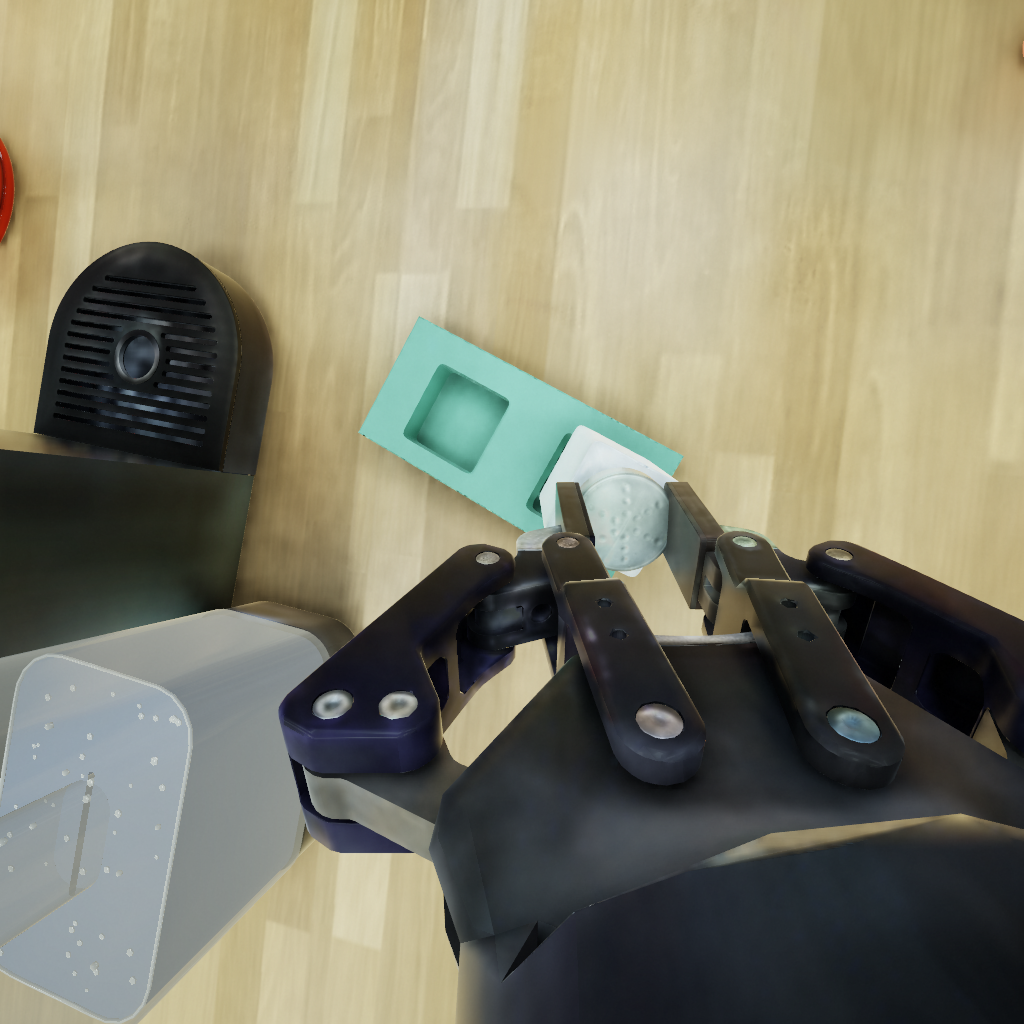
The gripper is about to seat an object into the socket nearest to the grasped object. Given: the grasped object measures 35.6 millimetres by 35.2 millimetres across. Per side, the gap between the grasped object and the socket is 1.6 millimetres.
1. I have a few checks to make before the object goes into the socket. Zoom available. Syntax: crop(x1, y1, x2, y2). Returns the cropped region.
crop(460, 350, 730, 620)
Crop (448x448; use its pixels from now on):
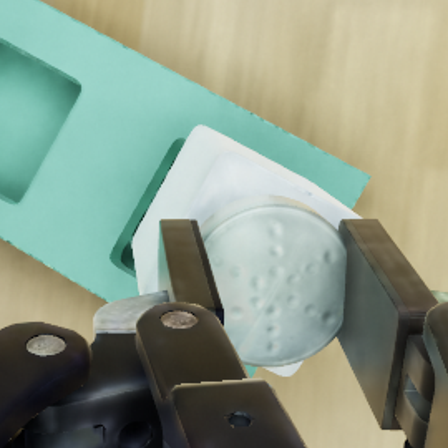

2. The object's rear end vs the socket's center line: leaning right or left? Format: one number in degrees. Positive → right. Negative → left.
11

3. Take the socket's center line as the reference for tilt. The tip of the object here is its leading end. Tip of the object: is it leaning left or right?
Left.

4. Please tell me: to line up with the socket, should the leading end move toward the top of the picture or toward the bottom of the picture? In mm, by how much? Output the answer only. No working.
down, 4 mm

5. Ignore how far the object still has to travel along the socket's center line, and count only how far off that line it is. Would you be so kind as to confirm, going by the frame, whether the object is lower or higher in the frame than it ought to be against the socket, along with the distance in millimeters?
Higher, 4 mm

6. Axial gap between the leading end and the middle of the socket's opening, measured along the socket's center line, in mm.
Unclear from nearly end-on: probably 0 to 25 mm. A side view would settle it.
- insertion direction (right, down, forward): [0.22, 0.01, 0.98]
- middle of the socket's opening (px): [204, 233]
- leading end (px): [224, 216]

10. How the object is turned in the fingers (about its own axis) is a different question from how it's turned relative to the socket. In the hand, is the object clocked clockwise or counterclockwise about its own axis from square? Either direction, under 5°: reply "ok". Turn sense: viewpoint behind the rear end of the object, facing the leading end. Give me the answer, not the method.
clockwise
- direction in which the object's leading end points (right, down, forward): [0.01, -0.25, 0.97]
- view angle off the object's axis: 14°

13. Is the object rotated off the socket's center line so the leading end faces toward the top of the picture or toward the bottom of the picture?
up

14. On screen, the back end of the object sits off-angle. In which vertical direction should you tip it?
Up
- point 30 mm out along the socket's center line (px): [193, 227]
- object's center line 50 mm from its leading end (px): [258, 267]
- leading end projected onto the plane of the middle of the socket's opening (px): [227, 219]
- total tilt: 19°
